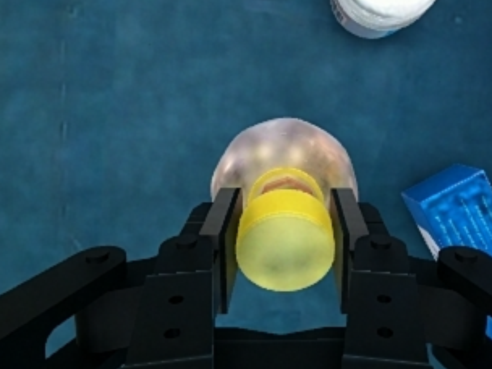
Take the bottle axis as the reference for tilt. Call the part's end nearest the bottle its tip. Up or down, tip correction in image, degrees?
Down 24°

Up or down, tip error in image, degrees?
Up 24°

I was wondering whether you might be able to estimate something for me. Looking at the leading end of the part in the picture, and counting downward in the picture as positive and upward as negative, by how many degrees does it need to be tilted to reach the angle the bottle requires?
+24°
